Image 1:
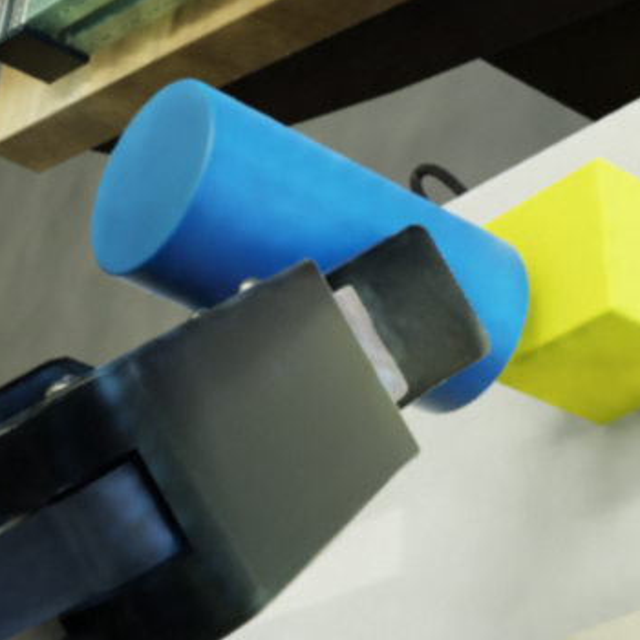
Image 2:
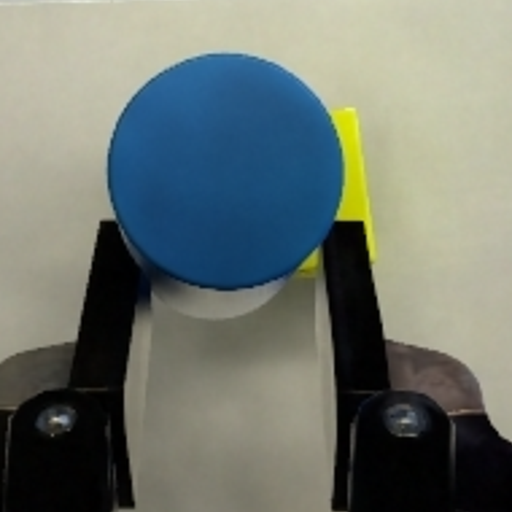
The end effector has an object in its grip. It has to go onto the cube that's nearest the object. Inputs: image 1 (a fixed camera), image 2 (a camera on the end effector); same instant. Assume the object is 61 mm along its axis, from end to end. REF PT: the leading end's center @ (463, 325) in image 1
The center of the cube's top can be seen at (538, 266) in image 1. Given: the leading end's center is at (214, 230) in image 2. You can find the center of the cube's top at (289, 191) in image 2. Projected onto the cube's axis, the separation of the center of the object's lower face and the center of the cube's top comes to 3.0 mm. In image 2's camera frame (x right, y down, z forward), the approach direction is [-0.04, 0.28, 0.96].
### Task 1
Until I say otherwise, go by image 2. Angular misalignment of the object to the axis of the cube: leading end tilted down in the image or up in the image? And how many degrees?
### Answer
1.4 degrees down

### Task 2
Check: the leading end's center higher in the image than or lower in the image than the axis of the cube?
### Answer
Lower

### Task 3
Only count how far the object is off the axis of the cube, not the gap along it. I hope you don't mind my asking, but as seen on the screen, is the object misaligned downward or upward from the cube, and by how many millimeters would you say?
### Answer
Downward, 7.1 mm

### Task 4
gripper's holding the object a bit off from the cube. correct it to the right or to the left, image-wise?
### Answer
to the right
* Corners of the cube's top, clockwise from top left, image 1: (472, 228), (599, 152), (612, 308), (478, 378)
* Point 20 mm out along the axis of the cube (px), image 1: (445, 220)
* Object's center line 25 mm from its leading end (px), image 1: (343, 268)
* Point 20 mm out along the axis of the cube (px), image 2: (301, 175)
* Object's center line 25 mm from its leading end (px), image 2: (220, 209)
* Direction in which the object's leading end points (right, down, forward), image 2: [-0.04, 0.31, 0.95]
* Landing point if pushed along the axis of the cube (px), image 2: (213, 231)
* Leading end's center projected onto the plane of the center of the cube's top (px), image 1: (476, 331)
